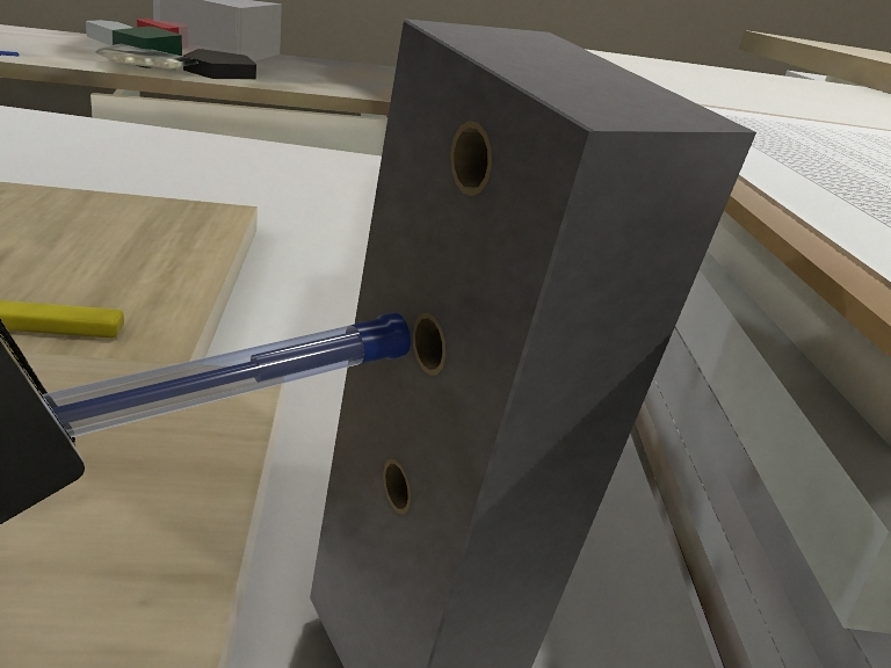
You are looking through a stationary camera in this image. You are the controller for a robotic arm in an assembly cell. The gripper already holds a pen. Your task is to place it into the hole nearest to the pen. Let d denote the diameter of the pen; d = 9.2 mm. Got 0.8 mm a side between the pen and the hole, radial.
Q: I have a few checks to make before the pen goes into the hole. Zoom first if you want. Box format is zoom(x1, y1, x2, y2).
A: zoom(200, 170, 460, 430)
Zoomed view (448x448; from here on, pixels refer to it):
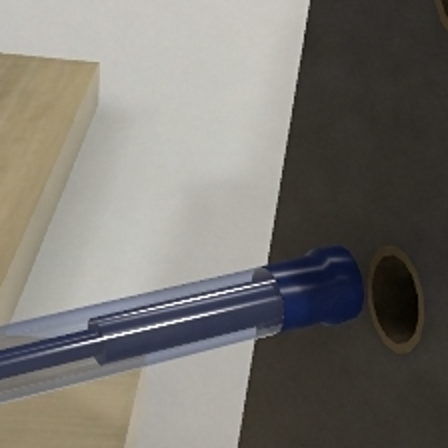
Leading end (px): (344, 282)
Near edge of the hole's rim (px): (418, 296)
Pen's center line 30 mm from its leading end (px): (96, 341)
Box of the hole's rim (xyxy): [371, 254, 418, 344]
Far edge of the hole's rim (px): (372, 302)
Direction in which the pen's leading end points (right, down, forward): [0.83, -0.21, 0.52]
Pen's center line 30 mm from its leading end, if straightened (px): (92, 319)
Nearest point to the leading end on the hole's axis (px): (352, 306)
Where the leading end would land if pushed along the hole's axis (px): (386, 275)

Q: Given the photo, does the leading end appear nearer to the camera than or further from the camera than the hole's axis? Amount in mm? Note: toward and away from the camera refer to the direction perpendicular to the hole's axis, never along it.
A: Further, 1.1 mm

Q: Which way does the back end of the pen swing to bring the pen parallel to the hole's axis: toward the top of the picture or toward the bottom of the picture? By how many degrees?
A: Up, 5°

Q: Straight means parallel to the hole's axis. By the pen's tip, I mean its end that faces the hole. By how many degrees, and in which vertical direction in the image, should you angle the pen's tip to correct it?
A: 5° down
